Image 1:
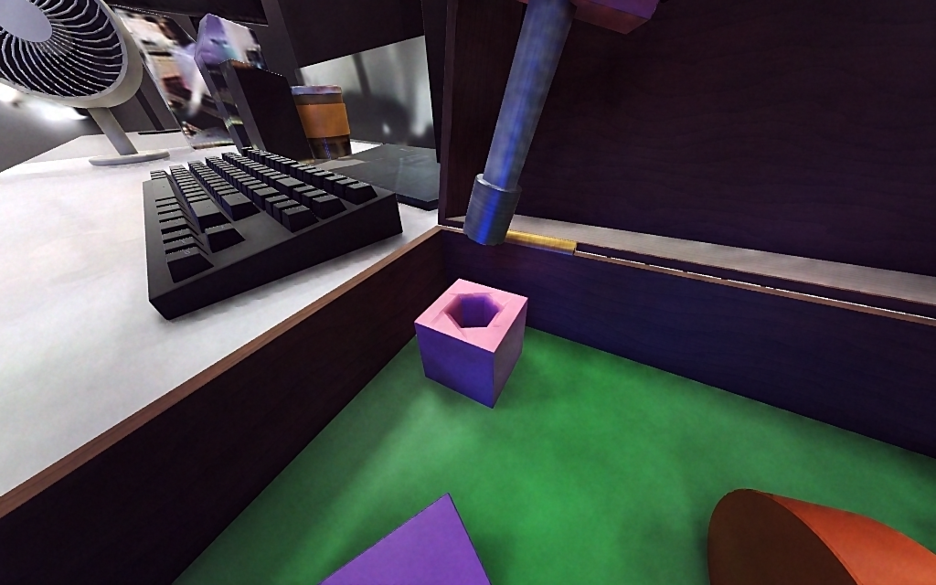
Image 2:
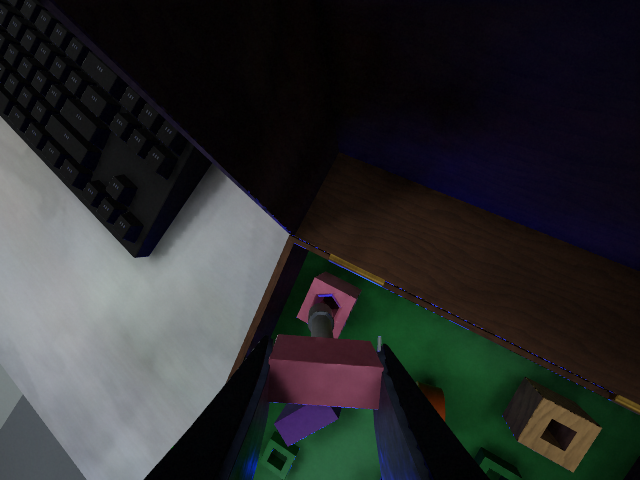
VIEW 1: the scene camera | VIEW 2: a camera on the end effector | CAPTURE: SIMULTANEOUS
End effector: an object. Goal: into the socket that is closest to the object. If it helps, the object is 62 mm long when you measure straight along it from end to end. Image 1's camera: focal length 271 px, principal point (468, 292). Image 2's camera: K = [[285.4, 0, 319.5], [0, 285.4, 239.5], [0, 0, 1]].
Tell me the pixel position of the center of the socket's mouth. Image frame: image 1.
(473, 309)
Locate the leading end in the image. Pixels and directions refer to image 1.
(483, 235)
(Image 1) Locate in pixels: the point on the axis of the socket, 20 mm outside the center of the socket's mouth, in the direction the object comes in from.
(471, 250)
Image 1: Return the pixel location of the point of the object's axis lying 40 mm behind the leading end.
(543, 34)
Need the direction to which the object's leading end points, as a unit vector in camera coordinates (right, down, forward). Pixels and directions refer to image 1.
[-0.23, 0.77, 0.59]
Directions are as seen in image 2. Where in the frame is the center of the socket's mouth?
(325, 308)
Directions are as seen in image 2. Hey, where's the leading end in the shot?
(320, 314)
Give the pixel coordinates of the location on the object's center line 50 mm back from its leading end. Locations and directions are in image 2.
(323, 363)
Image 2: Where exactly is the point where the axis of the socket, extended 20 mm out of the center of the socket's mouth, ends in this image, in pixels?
(315, 319)
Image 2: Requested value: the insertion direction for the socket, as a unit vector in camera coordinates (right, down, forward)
[0.26, -0.02, 0.97]
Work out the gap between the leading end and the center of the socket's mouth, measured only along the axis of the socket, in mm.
22.7 mm
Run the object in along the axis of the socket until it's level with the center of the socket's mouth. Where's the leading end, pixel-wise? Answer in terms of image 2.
(331, 303)
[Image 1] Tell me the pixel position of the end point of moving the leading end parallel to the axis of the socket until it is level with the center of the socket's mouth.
(483, 302)
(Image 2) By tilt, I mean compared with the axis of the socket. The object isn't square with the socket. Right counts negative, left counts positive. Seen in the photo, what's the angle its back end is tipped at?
-16°
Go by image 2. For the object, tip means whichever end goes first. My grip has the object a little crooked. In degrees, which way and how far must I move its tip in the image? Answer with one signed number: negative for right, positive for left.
-16°
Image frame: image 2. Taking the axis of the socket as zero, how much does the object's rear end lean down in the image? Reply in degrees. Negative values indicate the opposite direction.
0
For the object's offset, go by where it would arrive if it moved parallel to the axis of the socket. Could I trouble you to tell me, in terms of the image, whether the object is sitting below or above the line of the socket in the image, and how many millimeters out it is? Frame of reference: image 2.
Above, 3.3 mm
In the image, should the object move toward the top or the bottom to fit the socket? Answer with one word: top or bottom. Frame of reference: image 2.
bottom
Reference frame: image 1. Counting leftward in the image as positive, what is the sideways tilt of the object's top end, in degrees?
-16°
